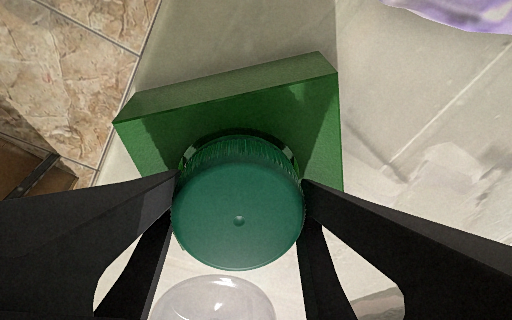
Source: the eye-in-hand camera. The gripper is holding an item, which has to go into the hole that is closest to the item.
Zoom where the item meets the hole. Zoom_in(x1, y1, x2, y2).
zoom_in(120, 110, 320, 310)
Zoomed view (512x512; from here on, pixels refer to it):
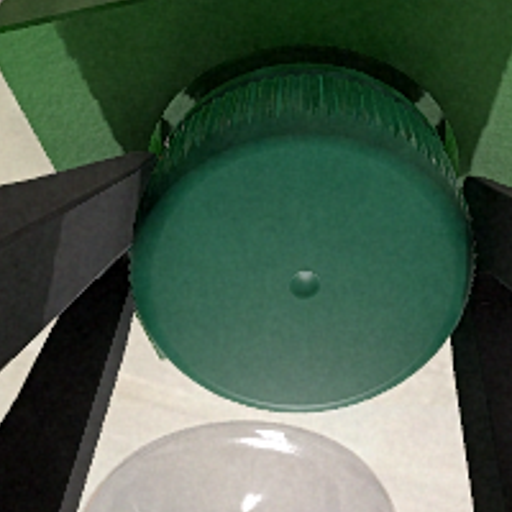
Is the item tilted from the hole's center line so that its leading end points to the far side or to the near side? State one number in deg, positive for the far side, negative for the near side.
13
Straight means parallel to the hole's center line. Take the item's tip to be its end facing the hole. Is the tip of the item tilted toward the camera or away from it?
away
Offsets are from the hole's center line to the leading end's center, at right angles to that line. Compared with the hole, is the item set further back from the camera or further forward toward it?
Further back
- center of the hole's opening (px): (304, 181)
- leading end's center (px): (304, 209)
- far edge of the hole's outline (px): (305, 290)
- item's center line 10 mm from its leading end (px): (306, 245)
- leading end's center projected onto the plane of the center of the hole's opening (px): (304, 185)
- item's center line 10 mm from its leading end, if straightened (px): (305, 259)
